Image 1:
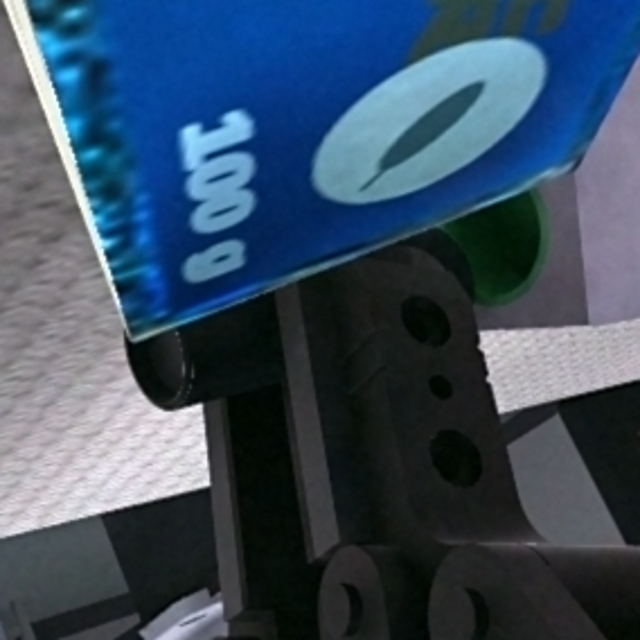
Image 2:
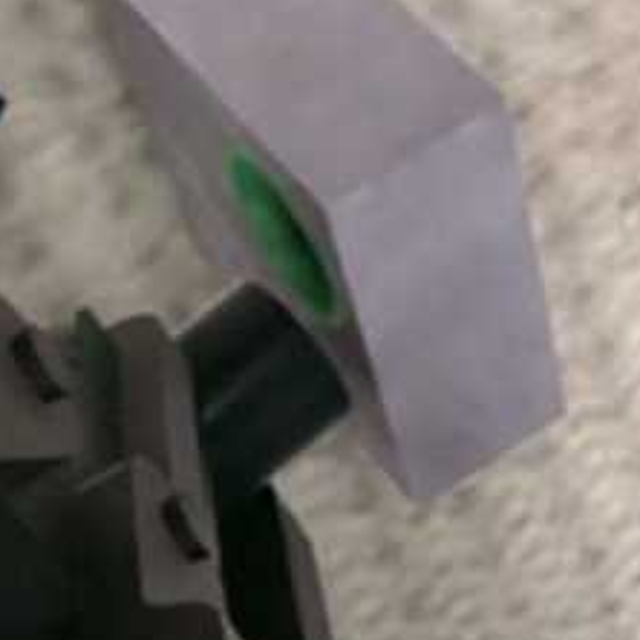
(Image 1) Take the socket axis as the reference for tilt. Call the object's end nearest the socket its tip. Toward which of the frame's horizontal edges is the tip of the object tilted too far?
Toward the top edge
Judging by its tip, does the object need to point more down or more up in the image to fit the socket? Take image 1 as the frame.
down
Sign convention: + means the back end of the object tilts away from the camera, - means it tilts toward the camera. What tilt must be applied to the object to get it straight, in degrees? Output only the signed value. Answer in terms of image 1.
-5
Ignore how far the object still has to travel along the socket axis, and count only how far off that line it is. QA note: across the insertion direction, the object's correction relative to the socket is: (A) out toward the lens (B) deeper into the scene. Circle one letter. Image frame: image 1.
A
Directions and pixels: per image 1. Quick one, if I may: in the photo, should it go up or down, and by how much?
Up, 5.9 mm
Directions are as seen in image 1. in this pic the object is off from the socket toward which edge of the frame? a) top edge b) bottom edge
b
